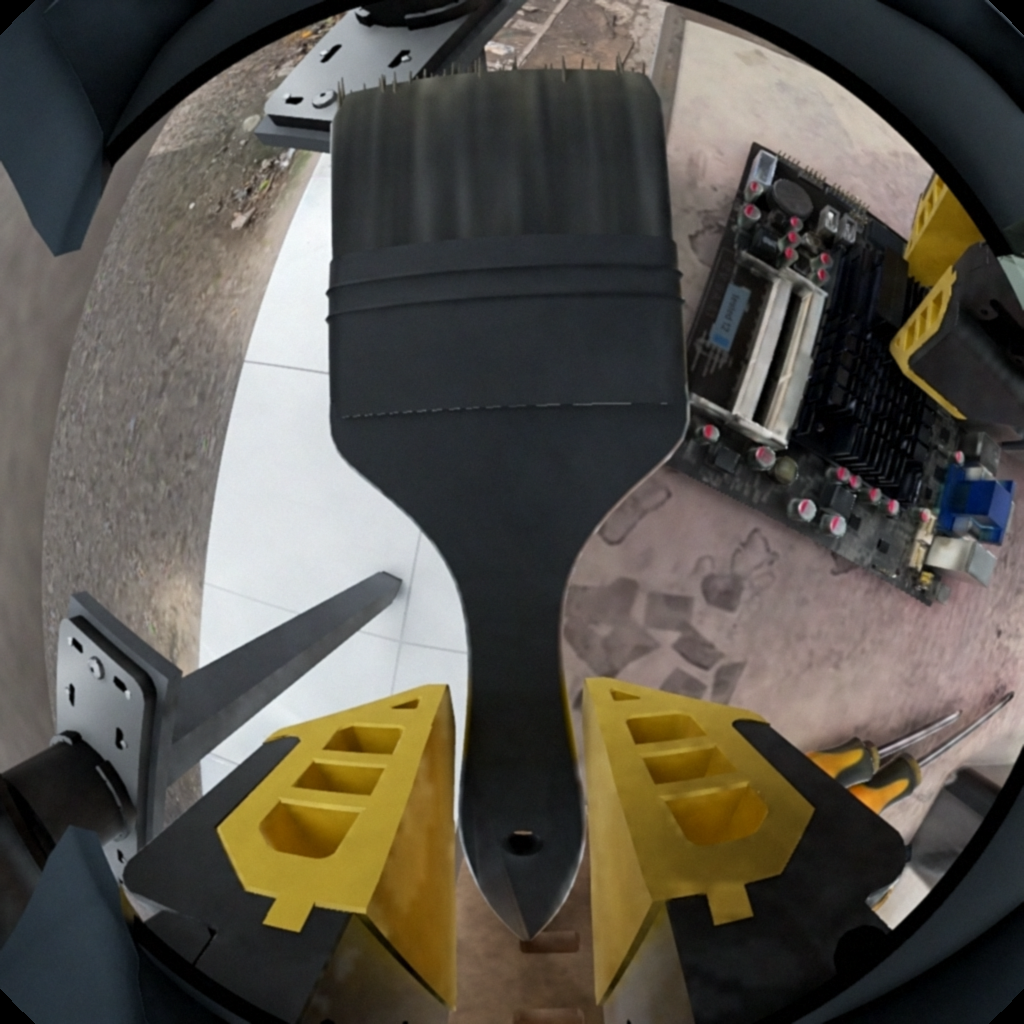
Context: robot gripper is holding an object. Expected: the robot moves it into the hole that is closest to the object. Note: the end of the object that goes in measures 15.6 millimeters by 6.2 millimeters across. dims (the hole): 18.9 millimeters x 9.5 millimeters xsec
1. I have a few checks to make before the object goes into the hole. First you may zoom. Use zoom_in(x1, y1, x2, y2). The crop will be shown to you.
zoom_in(430, 794, 660, 1024)
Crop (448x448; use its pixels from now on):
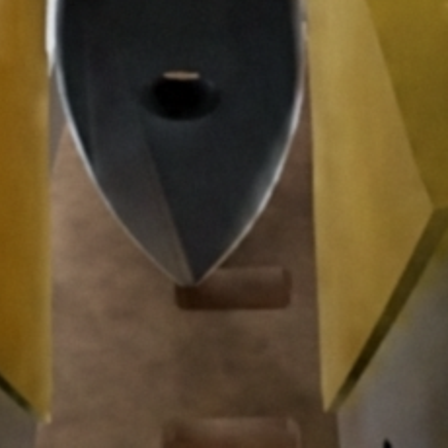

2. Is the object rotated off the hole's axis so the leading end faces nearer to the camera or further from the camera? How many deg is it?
further, 7°

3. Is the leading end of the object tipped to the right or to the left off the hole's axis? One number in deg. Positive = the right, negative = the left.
0

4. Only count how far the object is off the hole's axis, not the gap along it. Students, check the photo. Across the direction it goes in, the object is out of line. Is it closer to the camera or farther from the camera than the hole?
Closer

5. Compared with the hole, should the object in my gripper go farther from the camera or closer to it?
It should go farther from the camera.
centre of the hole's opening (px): (233, 288)
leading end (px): (189, 276)
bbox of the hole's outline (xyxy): [171, 266, 294, 310]
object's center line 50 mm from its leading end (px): (181, 86)
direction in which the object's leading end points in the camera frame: [0.04, 0.99, 0.17]
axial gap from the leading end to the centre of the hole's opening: 5.1 mm
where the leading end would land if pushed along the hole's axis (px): (189, 293)
